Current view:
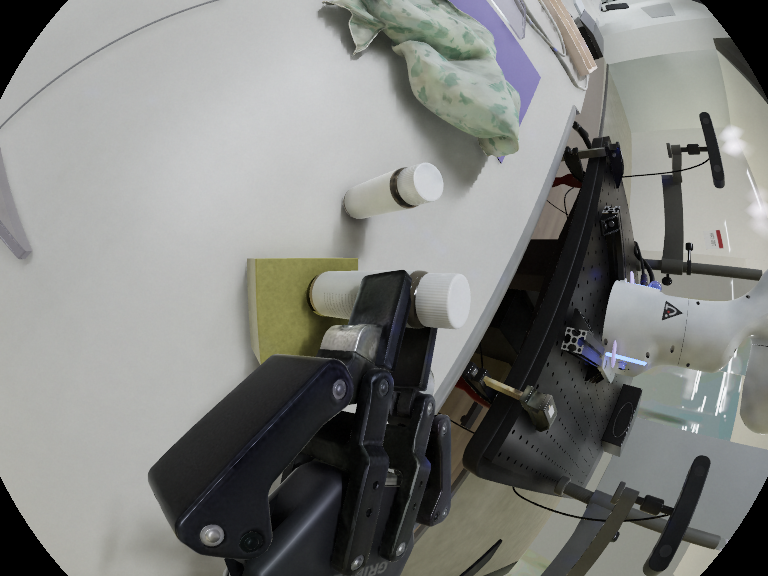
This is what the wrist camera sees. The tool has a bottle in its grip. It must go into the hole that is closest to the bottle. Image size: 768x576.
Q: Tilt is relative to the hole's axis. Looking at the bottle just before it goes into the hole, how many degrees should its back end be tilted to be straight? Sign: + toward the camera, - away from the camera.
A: +16°
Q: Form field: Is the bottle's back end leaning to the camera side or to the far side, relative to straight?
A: The back end leans 16° to the far side.
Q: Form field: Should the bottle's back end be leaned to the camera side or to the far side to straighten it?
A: The back end should be leaned 16° to the camera side.
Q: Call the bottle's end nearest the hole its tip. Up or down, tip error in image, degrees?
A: Down 8°
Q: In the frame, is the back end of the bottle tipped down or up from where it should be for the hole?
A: up
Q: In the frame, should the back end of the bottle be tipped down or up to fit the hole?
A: down
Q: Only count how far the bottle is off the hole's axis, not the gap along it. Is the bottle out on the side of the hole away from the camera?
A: No
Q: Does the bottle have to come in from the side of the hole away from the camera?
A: No
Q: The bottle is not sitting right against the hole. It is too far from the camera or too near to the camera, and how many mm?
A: Too near to the camera, by 3 mm.
